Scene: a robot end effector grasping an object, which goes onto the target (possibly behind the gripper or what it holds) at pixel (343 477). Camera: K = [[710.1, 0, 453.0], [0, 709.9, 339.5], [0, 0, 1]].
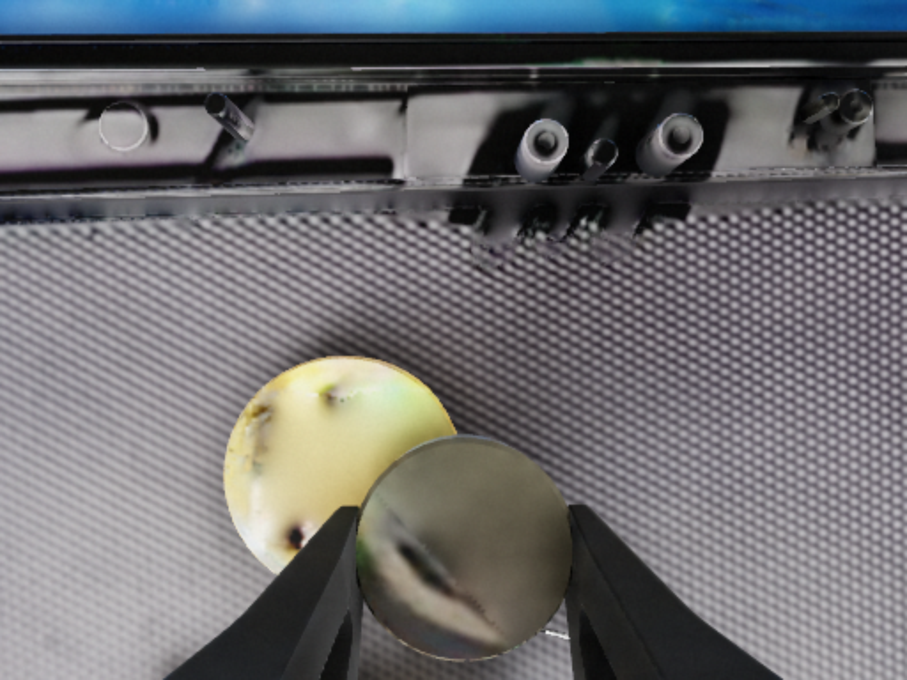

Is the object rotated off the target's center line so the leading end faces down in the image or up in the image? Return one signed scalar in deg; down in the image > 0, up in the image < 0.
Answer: +1.3
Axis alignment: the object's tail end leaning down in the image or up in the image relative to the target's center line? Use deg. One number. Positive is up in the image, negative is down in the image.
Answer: +1.3
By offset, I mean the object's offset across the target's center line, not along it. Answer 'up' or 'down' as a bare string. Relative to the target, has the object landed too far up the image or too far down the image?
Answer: down
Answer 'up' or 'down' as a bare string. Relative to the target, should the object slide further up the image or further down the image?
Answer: up
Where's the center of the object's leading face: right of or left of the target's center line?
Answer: Right
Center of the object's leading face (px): (462, 532)
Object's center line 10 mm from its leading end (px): (464, 551)
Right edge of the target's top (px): (465, 477)
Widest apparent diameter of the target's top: 244 px
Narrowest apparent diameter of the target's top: 239 px
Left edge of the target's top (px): (221, 477)
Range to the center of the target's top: 11.8 cm
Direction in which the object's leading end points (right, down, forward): [0.00, 0.00, 1.00]
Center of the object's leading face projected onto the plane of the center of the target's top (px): (462, 527)
